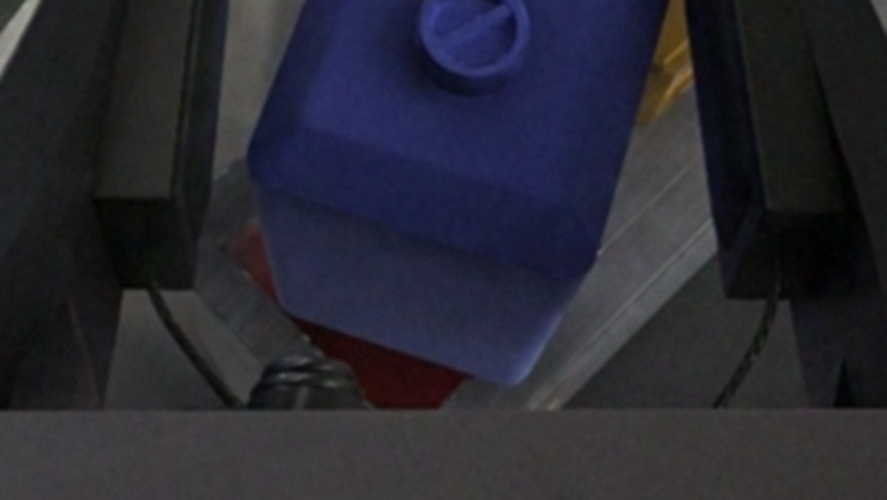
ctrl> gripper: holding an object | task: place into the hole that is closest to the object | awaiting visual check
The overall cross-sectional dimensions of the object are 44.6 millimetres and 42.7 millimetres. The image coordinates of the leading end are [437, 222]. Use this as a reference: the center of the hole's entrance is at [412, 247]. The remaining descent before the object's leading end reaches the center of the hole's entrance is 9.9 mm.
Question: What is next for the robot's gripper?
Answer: Twist the object 28 degrees clockwise, as seen from its tail end. Shift the object 4 mm to the left and 2 mm nearer to the camera. Then guide it straight in.
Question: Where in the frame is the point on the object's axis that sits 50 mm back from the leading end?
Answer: [457, 114]
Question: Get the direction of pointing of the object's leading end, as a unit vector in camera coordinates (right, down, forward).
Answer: [-0.04, 0.36, 0.93]
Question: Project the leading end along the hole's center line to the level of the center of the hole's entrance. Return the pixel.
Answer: [435, 238]
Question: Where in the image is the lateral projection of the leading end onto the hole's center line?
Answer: [414, 231]
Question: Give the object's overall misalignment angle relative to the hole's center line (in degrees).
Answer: 1 degree
